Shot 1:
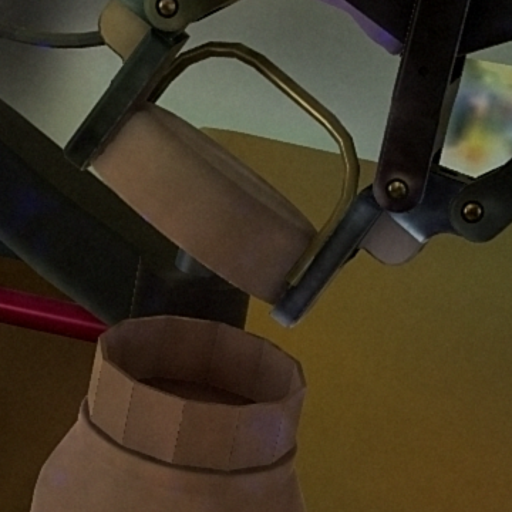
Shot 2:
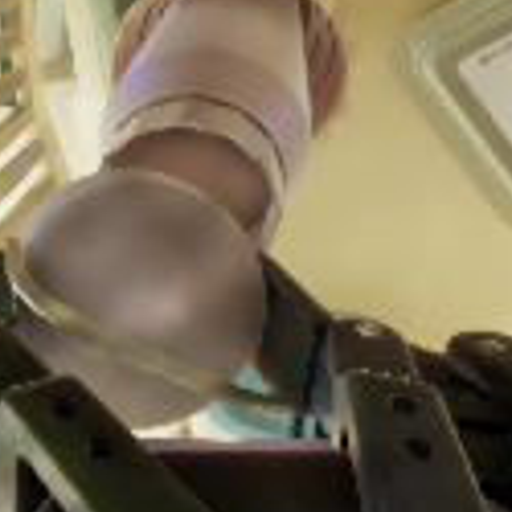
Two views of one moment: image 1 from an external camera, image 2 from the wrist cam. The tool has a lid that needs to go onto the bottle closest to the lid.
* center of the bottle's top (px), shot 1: [202, 360]
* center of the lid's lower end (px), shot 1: [184, 231]
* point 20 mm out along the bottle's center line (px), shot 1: [217, 288]
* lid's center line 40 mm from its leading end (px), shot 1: [284, 103]
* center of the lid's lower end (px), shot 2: [122, 283]
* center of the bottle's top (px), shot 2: [182, 205]
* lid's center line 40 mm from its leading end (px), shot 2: [167, 360]
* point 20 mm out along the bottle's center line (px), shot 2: [171, 242]
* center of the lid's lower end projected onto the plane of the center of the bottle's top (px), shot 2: [146, 215]
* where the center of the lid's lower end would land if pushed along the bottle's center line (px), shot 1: [159, 357]
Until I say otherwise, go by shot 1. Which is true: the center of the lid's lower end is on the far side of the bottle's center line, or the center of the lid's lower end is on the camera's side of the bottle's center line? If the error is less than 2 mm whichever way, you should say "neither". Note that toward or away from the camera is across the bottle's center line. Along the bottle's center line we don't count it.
camera's side
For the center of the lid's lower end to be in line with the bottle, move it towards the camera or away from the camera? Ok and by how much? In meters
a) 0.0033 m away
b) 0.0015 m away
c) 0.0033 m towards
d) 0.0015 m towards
a
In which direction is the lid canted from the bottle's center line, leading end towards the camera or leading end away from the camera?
towards
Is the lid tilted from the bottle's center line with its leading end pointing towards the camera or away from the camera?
towards
